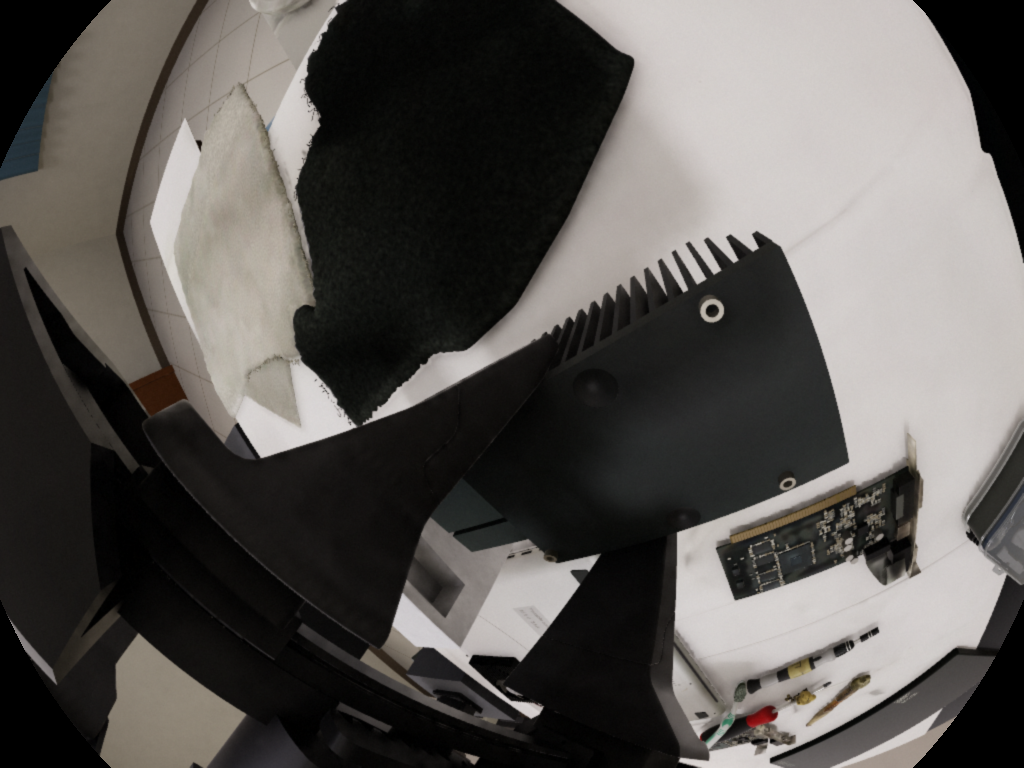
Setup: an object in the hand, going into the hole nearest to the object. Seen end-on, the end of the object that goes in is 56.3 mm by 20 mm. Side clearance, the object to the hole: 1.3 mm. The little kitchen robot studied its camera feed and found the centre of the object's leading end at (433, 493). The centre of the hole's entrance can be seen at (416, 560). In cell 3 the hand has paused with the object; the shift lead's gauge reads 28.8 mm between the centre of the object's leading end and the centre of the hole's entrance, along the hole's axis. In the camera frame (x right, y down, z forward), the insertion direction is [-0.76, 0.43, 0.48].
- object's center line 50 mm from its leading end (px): (525, 454)
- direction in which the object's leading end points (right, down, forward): [-0.72, 0.43, 0.54]
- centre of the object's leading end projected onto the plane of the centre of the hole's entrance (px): (394, 508)
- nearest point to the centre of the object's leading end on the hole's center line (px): (459, 551)
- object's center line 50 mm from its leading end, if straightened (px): (531, 453)
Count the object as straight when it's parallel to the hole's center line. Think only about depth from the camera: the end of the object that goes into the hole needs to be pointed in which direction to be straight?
Toward the camera
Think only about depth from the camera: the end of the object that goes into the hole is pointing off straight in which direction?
Away from the camera
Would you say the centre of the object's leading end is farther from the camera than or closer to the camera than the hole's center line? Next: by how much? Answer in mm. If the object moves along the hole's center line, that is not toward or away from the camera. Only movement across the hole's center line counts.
closer, 3 mm
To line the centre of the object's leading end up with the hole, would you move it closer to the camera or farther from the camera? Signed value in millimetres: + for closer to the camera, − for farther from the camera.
-3
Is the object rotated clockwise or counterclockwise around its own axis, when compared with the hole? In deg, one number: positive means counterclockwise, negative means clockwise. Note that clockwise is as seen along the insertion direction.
+10
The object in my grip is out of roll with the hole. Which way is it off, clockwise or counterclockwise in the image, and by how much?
Counterclockwise, by 10°.
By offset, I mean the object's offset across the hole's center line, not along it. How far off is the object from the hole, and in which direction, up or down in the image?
26 mm up
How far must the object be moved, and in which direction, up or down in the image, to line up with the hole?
26 mm down
